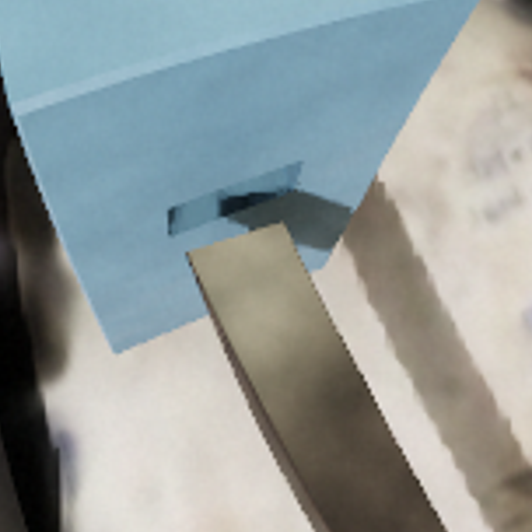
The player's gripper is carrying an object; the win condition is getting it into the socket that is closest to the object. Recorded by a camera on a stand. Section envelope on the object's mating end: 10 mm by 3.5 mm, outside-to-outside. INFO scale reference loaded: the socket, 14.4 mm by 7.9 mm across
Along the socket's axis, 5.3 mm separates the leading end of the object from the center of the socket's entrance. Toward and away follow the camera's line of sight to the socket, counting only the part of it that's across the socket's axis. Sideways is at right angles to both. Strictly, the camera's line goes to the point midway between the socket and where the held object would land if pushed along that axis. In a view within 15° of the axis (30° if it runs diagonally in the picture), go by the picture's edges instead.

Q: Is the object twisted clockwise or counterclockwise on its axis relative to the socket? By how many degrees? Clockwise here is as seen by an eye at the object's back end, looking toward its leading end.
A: clockwise, 11.6°
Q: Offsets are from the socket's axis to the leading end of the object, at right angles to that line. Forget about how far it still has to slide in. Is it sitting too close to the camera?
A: Yes
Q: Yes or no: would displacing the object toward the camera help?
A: No
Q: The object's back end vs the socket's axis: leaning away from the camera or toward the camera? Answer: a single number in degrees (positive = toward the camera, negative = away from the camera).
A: -0.3
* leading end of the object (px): (235, 237)
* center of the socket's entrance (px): (234, 199)
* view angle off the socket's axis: 70.8°
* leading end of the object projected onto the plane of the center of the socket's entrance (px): (214, 185)
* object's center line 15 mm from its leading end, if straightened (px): (307, 391)
